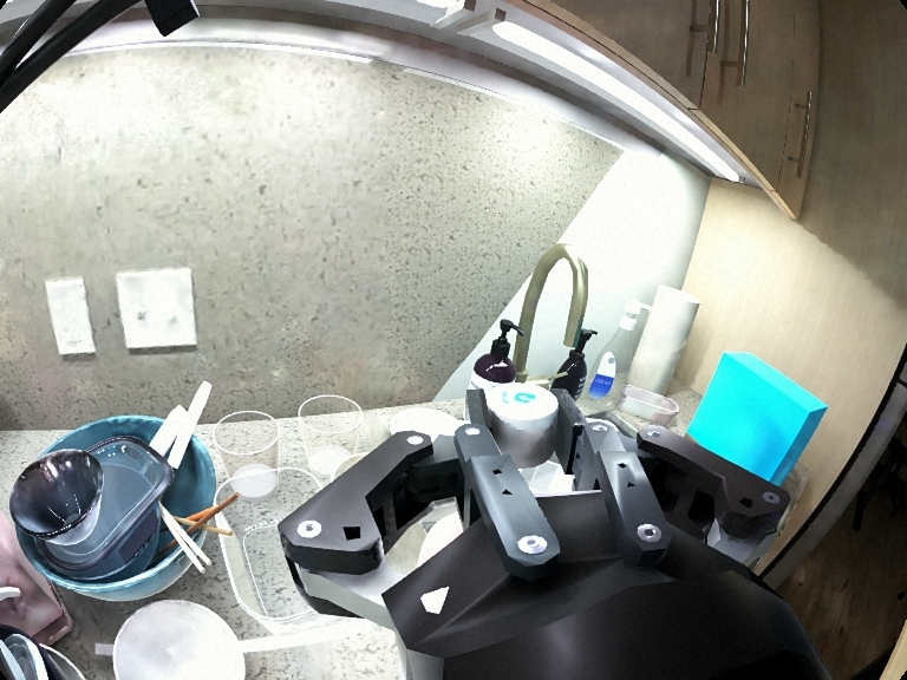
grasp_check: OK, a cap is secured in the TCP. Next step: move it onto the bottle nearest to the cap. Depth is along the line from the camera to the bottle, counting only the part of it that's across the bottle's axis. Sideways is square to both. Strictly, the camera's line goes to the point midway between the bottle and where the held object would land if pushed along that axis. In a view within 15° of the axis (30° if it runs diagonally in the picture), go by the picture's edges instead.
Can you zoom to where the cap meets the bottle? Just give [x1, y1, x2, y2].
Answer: [380, 340, 620, 580]
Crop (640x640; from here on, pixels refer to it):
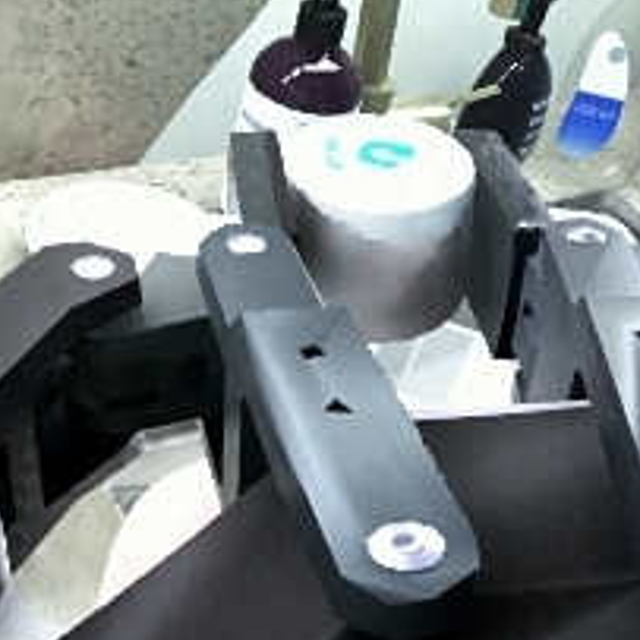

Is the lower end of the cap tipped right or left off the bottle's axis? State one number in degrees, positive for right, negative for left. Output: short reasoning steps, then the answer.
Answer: Lower end at [364, 281]
20 mm back along its center line: [377, 176]
If it were straight, that would be at [398, 181]
The difference has a component of 21.1 px left
At about 6.5 px/mm, that's 21.1 / 6.5 = 3.2 mm
Its rear end leans asin(3.2 / 20) = 9° that way, so its lower end points right
Final answer: 9

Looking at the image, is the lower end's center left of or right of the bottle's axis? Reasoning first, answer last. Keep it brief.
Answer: Lower end at [364, 281], bottle at [441, 366]
Gap along the axis ≈ 14.2 mm
Pushed straight on, it lands at [342, 345]
Its miss has a component of 99.5 px left
Scale that way ≈ 5.81 px/mm
Offset = 99.5 / 5.81 = 17.1 mm
Final answer: Left
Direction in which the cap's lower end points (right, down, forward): [-0.02, 0.93, 0.36]
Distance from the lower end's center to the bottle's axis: 17.5 mm
